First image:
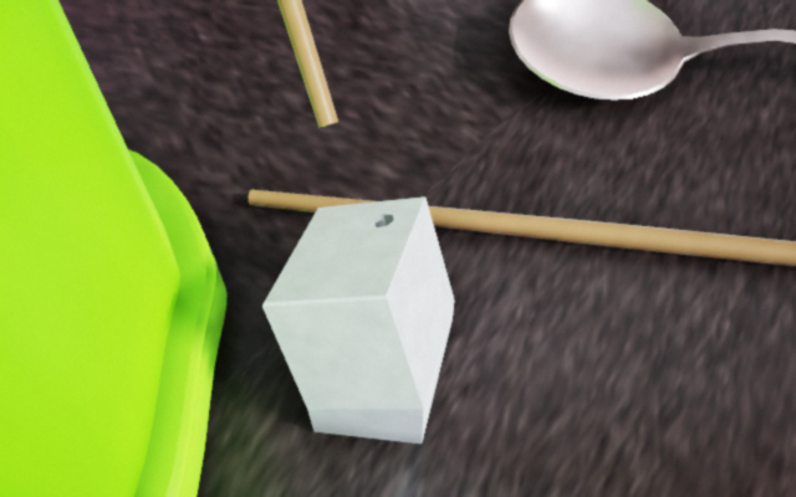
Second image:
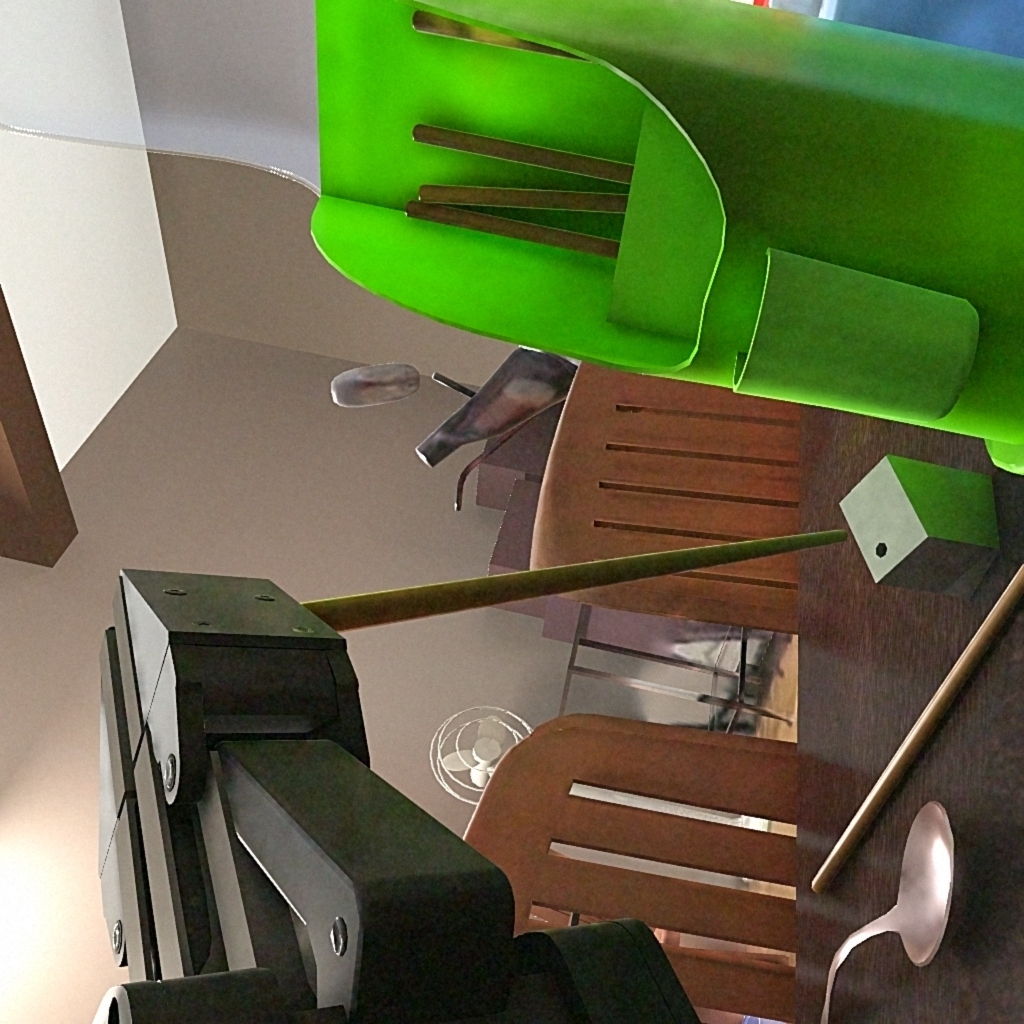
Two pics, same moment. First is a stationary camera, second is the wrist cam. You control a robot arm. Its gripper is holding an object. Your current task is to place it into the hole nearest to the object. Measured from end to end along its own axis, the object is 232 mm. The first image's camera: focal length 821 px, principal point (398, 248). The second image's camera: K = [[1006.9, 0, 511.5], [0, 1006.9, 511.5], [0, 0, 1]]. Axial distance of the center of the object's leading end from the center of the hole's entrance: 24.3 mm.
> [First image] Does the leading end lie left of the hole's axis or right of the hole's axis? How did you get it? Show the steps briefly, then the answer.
Leading end at (329, 124), hole at (382, 220)
Gap along the axis ≈ 24.3 mm
Pushed straight in, it lands at (360, 216)
Its miss has a component of 20.2 px left
Scale that way ≈ 4.32 px/mm
Offset = 20.2 / 4.32 = 4.7 mm
Final answer: left
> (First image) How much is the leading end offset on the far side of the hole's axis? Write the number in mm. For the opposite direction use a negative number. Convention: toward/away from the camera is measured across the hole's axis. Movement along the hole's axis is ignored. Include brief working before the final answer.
The first image: leading end at (329, 124), hole at (382, 220)
The second image: leading end at (841, 535), hole at (881, 549)
Let g be the gap along the axis, d the offset away from the first image's camera, and s the offset to the right in the first image
s ≈ -4.7 mm
In the first image it looks 23.5 mm out along the axis: 0.87 g + 0.49 d + 0.01 s = 23.5
In the second image it looks 13.2 mm out along the axis: 0.72 g - 0.64 d + 0.25 s = 13.2
Solving: g = 24.3 mm, d = 4.9 mm
Final answer: +4.9
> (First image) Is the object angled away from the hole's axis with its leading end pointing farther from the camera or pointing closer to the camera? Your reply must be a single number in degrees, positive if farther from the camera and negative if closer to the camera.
-24
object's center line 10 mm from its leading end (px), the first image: (315, 79)
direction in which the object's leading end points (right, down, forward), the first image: [0.29, 0.95, 0.14]
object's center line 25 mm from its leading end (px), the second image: (804, 541)
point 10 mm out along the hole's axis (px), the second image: (859, 546)
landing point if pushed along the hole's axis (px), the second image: (895, 544)
